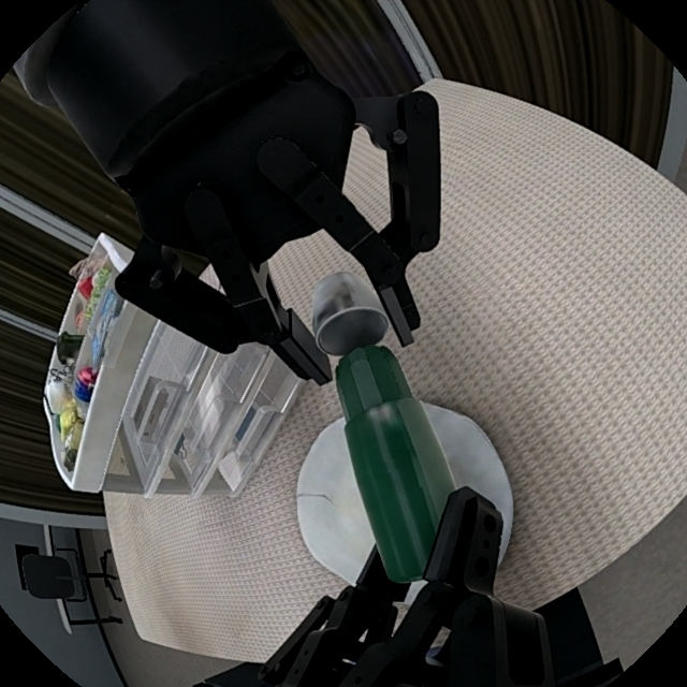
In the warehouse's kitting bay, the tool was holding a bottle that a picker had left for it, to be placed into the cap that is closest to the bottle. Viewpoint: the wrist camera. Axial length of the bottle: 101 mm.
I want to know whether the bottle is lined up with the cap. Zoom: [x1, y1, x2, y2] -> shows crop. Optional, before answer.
[190, 300, 550, 660]
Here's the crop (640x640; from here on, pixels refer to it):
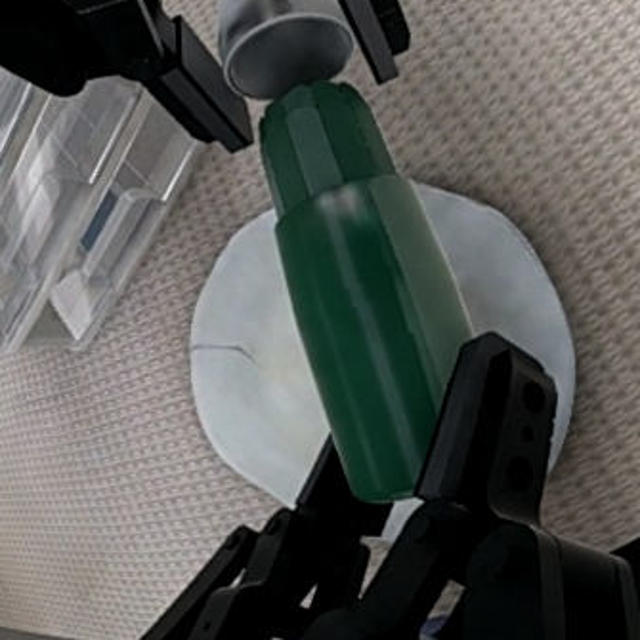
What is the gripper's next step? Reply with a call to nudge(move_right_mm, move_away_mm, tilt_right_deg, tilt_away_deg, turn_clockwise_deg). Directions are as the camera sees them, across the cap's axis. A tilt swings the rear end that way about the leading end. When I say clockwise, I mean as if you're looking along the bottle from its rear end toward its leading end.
nudge(-0.4, -7.6, 0, -1, 0)
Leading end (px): (309, 111)
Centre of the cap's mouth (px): (291, 62)
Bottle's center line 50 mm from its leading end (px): (367, 279)
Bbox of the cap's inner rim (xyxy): [232, 19, 349, 99]
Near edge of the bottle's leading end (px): (300, 83)
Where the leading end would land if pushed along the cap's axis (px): (297, 76)
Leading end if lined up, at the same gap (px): (303, 98)
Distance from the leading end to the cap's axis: 8 mm
